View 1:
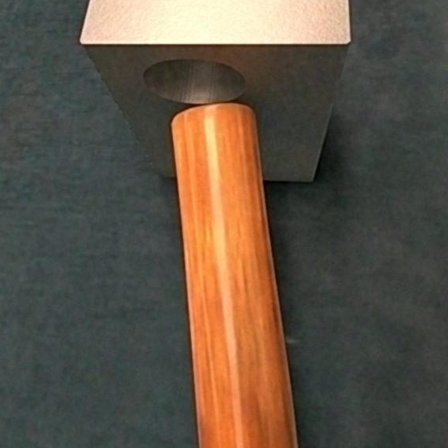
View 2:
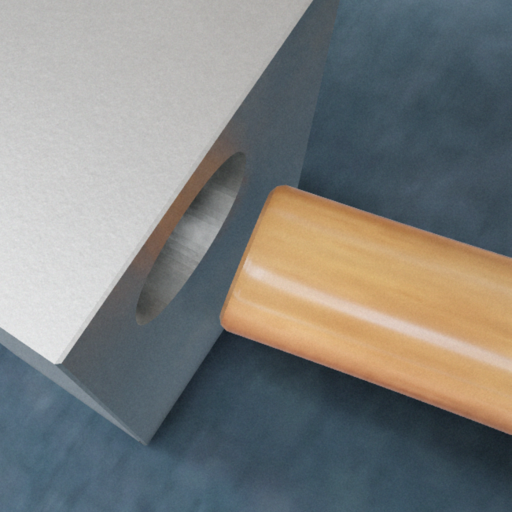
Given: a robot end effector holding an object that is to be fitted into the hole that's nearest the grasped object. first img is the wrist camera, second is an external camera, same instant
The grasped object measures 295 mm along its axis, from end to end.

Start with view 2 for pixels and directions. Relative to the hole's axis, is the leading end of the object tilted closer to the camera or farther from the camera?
Closer
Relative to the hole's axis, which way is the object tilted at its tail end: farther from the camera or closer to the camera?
Farther
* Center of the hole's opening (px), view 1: (194, 83)
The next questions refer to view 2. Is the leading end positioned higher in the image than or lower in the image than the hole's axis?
Higher
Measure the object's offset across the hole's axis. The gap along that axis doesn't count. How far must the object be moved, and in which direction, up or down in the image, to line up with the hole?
1.9 mm down
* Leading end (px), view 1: (212, 115)
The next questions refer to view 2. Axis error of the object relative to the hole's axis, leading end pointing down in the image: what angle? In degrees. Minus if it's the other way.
8
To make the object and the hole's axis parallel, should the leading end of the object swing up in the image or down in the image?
Up
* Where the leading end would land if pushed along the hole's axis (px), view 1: (214, 99)
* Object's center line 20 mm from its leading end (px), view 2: (364, 294)
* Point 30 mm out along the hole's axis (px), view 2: (374, 332)
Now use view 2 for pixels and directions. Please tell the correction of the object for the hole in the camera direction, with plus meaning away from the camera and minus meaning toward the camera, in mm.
-10.9 mm
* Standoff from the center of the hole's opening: 6.6 mm
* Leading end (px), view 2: (244, 254)
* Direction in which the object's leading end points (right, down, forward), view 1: [-0.12, -0.94, 0.33]
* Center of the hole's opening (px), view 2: (192, 241)
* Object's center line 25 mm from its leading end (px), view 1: (221, 185)
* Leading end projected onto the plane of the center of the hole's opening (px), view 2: (211, 238)
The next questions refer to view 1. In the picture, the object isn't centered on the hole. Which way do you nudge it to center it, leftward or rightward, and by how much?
Leftward, 7.2 mm
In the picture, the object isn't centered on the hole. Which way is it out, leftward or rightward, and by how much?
Rightward, 7.2 mm
